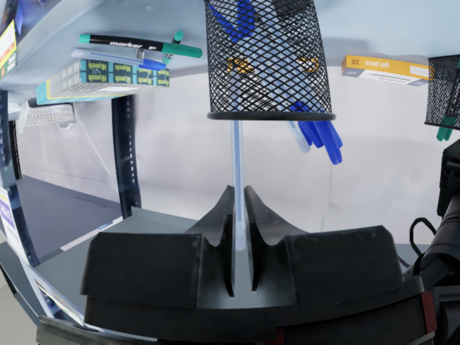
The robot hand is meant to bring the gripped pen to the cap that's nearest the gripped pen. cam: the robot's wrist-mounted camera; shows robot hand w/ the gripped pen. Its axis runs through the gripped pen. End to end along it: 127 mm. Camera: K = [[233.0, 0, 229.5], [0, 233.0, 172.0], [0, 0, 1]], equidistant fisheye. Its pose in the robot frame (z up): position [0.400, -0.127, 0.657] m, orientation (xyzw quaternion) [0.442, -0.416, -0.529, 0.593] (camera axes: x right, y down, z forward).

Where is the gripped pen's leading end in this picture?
(233, 59)
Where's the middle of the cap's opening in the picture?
(245, 35)
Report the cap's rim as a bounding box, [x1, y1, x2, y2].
[239, 33, 251, 37]
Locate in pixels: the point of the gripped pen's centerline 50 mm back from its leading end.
(236, 138)
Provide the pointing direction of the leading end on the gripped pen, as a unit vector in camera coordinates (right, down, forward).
[-0.04, -0.98, -0.21]
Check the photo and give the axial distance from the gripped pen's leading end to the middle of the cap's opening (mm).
16 mm
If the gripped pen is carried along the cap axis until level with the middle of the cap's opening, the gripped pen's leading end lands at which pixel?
(233, 35)
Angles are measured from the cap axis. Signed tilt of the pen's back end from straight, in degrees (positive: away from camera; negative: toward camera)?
-3°
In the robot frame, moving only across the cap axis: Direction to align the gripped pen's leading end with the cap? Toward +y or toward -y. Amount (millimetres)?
-y, 8 mm
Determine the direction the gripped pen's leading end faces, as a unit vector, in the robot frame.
[-0.06, 0.01, -1.00]
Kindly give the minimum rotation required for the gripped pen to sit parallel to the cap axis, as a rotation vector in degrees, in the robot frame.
[0, -3, 0]
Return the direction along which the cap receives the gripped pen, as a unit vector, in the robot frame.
[0.00, 0.00, -1.00]
